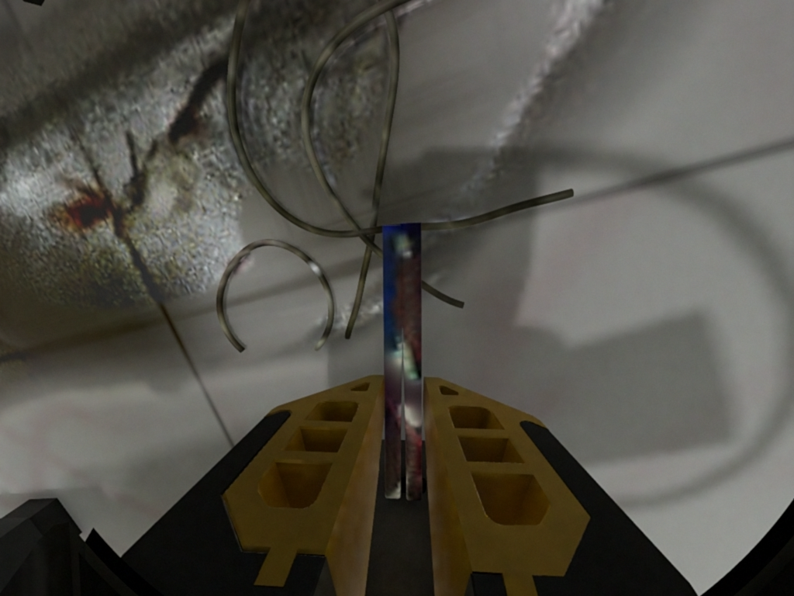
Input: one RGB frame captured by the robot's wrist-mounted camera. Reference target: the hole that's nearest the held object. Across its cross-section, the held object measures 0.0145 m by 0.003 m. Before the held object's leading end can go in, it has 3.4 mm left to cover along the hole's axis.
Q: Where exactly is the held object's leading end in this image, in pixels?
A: x=403, y=496

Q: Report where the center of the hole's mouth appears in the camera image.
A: x=404, y=484

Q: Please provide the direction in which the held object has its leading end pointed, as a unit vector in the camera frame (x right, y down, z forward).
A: [0.01, 0.95, 0.30]

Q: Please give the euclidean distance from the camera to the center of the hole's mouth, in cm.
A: 14.4 cm

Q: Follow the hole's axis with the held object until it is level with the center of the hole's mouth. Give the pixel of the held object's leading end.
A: x=404, y=503

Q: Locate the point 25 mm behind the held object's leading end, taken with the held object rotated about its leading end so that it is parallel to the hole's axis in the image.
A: x=393, y=445

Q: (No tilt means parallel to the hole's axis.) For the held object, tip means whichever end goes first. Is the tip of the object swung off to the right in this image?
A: No.

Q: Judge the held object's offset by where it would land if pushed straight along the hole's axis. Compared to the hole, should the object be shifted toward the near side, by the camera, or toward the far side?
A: Toward the far side, 8.0 mm.

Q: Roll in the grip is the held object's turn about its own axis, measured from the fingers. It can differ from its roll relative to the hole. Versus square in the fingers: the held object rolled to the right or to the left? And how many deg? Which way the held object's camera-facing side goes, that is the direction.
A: 0°

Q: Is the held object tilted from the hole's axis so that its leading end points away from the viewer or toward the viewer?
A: away

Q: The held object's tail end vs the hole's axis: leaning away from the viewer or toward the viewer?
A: toward

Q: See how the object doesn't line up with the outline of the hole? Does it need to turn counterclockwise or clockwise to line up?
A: clockwise

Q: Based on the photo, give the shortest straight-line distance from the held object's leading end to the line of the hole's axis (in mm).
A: 8.1
